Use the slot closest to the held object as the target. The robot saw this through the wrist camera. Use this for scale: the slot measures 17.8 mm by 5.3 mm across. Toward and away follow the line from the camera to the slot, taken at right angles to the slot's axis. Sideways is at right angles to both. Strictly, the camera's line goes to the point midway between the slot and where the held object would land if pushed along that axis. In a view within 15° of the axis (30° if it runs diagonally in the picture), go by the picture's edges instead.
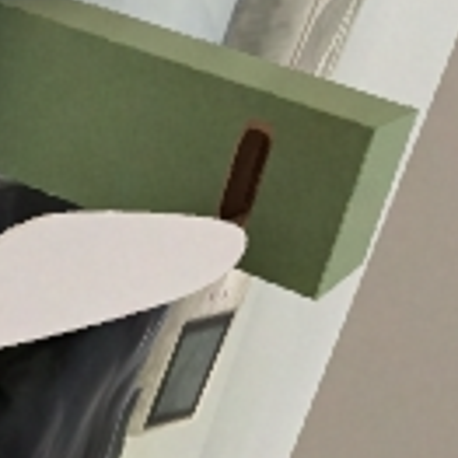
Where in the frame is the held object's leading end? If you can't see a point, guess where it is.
(237, 255)

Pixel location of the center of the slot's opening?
(243, 179)

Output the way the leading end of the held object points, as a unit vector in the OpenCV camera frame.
[0.55, -0.07, 0.83]

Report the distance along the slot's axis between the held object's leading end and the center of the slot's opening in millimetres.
15.1 mm

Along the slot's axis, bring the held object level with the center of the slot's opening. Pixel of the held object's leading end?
(268, 237)

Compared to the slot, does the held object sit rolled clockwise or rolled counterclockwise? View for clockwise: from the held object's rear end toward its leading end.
clockwise

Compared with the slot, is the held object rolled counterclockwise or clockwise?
clockwise

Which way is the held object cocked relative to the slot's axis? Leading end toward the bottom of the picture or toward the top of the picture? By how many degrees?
down, 9°

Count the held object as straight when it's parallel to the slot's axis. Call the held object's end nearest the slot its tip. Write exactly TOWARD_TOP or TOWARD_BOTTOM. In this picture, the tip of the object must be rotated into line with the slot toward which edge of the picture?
TOWARD_TOP

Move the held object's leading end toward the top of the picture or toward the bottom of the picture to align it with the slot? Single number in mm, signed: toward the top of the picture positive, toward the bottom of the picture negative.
10.7

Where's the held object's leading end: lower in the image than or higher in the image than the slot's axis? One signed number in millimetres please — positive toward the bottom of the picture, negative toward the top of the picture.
10.7
